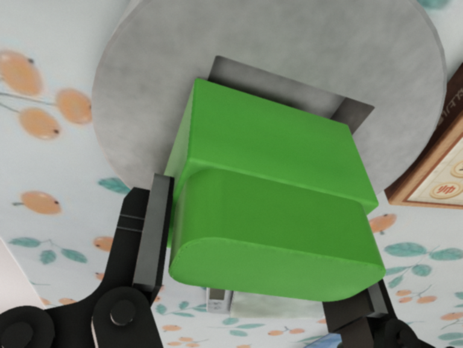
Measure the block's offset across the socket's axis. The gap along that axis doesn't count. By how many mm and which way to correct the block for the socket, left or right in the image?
9 mm right

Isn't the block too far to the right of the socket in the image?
No

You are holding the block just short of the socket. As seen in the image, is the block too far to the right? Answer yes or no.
No

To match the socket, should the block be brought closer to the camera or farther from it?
Closer

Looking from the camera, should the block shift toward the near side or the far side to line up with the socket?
Near side
